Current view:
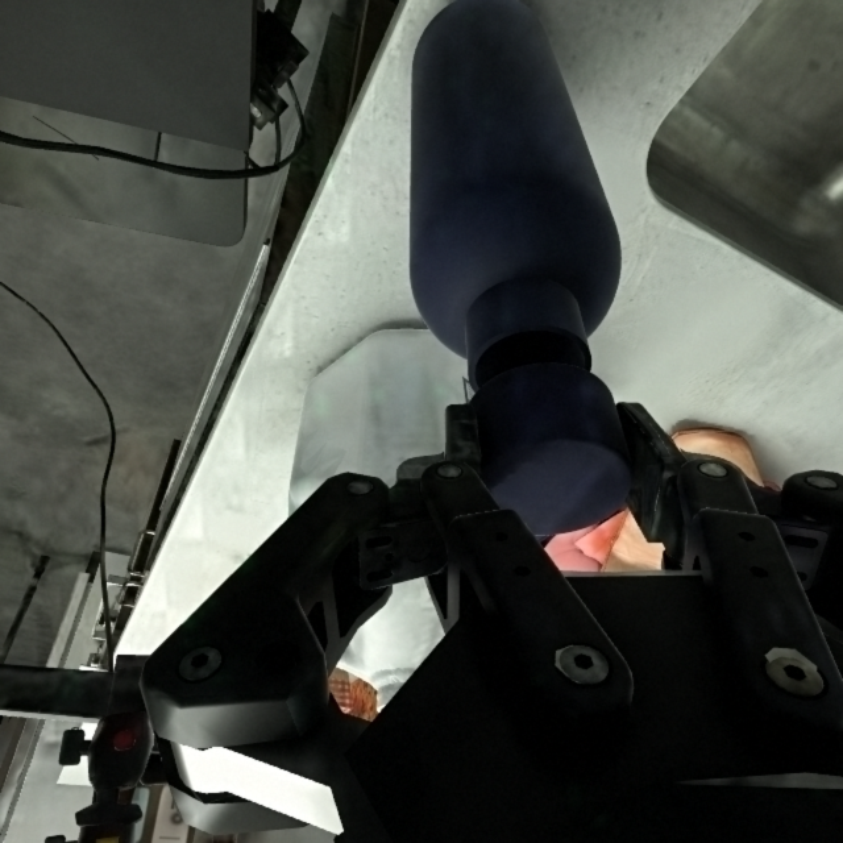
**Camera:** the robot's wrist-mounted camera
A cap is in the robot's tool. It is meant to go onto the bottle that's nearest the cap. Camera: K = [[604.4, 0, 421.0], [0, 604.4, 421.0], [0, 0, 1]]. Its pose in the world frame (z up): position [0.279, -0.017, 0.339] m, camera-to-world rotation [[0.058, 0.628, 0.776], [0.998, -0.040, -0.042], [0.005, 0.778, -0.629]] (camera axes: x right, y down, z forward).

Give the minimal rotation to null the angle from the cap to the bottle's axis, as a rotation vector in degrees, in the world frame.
[-1, 4, 0]
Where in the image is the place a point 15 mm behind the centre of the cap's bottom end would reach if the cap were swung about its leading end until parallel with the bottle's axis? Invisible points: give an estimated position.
x=545, y=458
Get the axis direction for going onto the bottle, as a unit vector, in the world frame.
[0.00, 0.00, -1.00]
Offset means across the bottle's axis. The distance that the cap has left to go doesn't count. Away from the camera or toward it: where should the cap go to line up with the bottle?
Toward it
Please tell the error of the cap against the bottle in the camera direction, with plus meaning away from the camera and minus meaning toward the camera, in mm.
+4.0 mm
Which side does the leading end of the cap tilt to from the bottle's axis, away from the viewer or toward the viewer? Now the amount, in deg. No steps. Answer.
4° away
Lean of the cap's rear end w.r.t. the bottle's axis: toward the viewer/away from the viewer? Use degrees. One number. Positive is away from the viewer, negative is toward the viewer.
-4
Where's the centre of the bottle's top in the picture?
x=529, y=371
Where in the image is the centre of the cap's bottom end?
x=538, y=415
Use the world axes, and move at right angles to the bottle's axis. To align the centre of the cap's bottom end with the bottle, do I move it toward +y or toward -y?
-y
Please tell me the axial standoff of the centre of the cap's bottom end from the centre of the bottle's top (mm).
14.2
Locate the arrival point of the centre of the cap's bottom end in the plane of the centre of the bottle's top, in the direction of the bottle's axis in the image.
x=532, y=379
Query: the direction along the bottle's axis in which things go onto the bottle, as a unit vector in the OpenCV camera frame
[-0.01, -0.78, 0.63]
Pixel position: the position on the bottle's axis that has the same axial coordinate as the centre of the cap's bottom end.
x=535, y=407
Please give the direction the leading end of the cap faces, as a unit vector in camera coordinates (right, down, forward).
[0.01, -0.74, 0.68]
